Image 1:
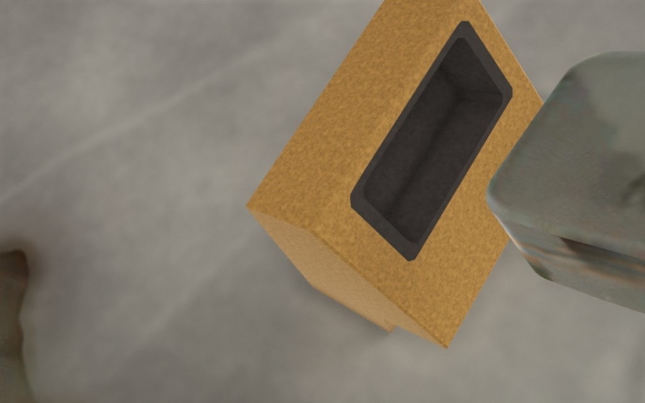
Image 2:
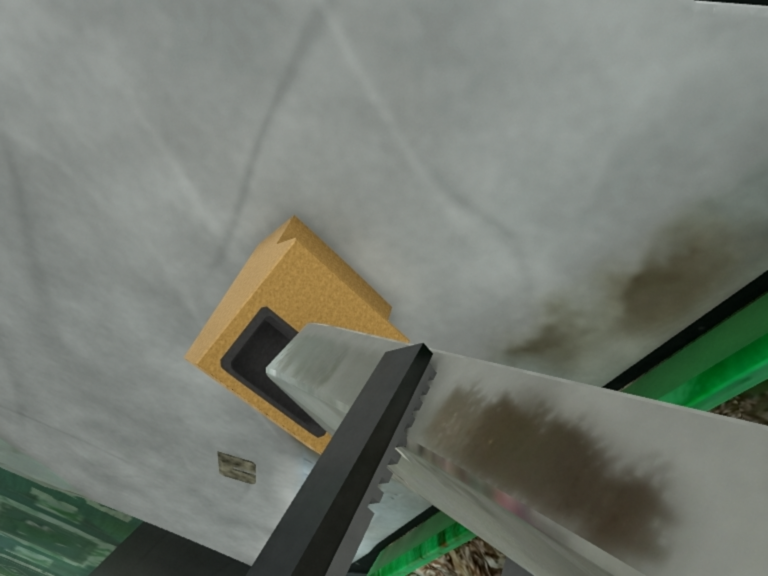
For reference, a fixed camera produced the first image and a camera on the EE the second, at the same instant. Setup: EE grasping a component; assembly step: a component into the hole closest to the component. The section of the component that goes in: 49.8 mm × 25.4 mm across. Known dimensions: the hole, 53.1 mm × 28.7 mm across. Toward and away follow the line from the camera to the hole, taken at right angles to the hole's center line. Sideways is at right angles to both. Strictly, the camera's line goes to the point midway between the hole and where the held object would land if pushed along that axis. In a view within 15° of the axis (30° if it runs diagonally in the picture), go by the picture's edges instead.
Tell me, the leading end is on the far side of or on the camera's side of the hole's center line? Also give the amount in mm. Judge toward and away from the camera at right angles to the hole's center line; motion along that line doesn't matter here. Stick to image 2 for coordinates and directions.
0.2 mm to the camera's side
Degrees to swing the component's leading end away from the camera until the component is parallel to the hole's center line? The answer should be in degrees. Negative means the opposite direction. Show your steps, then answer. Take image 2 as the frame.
Leading end at (322, 383)
50 mm back along its center line: (379, 412)
If it were straight, that would be at (385, 402)
The difference has a component of 2.8 px towards the camera
At about 2.69 px/mm, that's 2.8 / 2.69 = 1.0 mm
Its tail end leans asin(1.0 / 50) = 1° that way, so its leading end points away from the camera
Answer: -1
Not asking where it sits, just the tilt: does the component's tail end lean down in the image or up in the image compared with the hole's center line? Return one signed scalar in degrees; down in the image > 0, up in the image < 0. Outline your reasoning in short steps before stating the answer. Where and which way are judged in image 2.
Leading end at (322, 383)
50 mm back along its center line: (379, 412)
If it were straight, that would be at (385, 402)
The difference has a component of 11.4 px down in the image
At about 3.22 px/mm, that's 11.4 / 3.22 = 3.5 mm
Its tail end leans asin(3.5 / 50) = 4° that way, so its leading end points up in the image
Answer: +4
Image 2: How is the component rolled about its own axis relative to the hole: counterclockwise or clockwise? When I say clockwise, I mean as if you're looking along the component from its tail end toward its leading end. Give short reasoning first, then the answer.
Across its leading end, its midline runs from (301, 408) to (343, 359)
Matched to the hole, that would run from (303, 409) to (341, 357)
So it's rolled about 6° clockwise
Answer: Clockwise
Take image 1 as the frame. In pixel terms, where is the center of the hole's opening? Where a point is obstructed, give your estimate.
(437, 141)
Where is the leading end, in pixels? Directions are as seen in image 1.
(546, 160)
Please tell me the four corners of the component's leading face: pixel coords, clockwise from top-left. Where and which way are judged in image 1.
(568, 60), (607, 134), (525, 258), (477, 190)
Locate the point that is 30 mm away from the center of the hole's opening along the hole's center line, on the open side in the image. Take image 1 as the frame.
(529, 158)
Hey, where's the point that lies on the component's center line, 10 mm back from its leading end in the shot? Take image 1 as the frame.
(584, 165)
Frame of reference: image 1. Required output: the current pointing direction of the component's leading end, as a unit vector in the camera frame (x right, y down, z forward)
[-0.57, -0.16, 0.81]
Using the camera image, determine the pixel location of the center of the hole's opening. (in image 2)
(293, 374)
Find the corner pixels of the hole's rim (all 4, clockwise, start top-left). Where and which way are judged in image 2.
(268, 313), (351, 380), (316, 431), (227, 366)
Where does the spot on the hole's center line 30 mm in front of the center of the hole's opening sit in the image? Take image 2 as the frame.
(318, 381)
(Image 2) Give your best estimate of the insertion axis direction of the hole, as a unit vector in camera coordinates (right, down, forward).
[-0.50, 0.04, 0.86]
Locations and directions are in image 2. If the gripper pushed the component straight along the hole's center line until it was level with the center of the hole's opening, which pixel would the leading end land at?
(292, 374)
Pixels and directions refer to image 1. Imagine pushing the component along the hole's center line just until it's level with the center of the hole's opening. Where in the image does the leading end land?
(437, 141)
